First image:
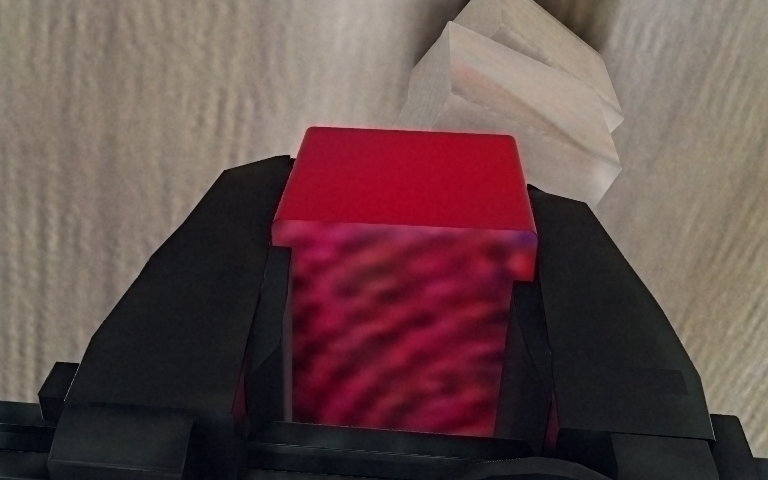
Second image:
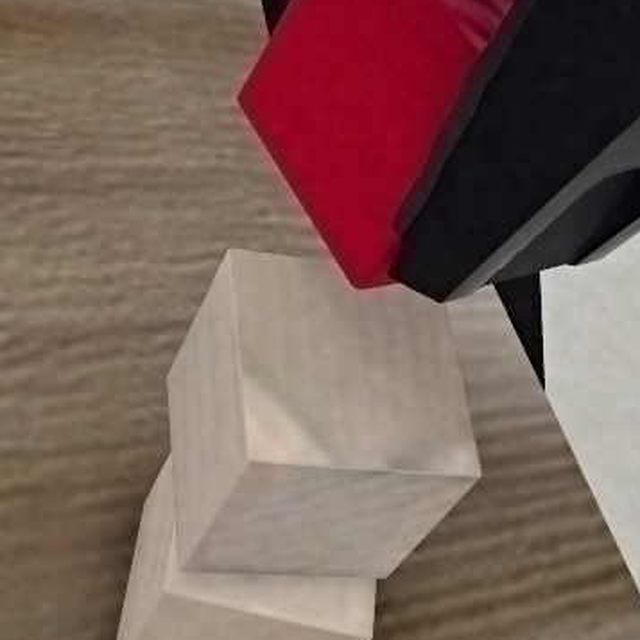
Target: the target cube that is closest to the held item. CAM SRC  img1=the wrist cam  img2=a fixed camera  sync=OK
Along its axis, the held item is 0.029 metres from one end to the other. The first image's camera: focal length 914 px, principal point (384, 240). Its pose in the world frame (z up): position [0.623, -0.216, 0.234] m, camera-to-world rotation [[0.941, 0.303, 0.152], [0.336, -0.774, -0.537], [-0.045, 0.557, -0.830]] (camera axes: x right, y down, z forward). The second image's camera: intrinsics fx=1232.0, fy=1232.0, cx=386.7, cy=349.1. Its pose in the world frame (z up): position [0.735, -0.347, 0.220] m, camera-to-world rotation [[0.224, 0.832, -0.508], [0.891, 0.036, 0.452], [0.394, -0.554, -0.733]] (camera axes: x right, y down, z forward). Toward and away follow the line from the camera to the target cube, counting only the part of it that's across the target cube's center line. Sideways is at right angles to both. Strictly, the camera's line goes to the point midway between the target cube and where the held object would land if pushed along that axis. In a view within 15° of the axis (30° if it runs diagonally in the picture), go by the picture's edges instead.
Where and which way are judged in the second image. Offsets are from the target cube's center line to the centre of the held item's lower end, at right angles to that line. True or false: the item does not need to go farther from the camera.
True

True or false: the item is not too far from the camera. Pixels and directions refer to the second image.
False

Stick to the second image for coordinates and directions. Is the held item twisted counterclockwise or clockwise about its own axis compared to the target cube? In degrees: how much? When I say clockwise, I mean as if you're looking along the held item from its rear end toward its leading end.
23° counterclockwise

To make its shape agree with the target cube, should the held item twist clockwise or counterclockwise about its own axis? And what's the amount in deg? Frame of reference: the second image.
23° clockwise

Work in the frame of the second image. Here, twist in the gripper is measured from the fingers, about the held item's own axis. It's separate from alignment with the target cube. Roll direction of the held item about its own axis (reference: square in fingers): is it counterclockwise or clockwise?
Counterclockwise

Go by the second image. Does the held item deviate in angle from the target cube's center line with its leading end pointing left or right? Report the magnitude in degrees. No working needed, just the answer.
3° left

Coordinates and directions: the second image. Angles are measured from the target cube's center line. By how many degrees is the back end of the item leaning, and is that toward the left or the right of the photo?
3°, toward the right.

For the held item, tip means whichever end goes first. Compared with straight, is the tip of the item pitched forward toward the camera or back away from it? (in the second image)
The tip is pitched forward toward the camera.

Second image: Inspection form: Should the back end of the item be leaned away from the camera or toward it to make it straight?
The back end should be leaned 5° toward the camera.

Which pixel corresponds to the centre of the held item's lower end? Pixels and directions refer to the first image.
(406, 225)

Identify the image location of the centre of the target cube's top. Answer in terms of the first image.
(493, 205)

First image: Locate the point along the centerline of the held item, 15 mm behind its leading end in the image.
(403, 278)

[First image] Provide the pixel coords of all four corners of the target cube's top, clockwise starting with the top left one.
(451, 90), (625, 168), (529, 304), (369, 239)

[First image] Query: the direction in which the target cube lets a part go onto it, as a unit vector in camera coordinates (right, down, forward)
[0.05, -0.56, 0.83]

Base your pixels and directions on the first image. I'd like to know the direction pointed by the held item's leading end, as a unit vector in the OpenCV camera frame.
[0.05, -0.46, 0.89]

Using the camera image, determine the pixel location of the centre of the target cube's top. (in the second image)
(355, 358)

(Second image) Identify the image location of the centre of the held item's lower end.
(386, 180)

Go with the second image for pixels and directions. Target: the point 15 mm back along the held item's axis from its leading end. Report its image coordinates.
(452, 88)

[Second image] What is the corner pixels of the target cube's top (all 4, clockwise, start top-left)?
(227, 243), (443, 275), (486, 476), (248, 458)

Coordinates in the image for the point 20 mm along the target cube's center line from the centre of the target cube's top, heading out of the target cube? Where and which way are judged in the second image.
(424, 256)

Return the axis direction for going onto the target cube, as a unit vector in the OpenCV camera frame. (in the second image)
[-0.39, 0.55, 0.73]

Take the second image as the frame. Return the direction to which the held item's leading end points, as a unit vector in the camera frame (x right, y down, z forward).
[-0.48, 0.58, 0.66]

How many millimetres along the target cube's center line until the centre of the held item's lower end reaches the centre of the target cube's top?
15.6 mm

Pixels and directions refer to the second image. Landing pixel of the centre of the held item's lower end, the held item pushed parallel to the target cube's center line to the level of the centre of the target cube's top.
(338, 261)

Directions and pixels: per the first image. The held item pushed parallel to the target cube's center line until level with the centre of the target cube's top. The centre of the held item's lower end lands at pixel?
(409, 171)

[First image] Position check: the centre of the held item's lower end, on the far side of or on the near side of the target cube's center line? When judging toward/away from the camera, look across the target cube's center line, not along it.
Near side

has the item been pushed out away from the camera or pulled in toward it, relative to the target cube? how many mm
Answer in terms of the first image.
pulled in toward the camera, 6.8 mm
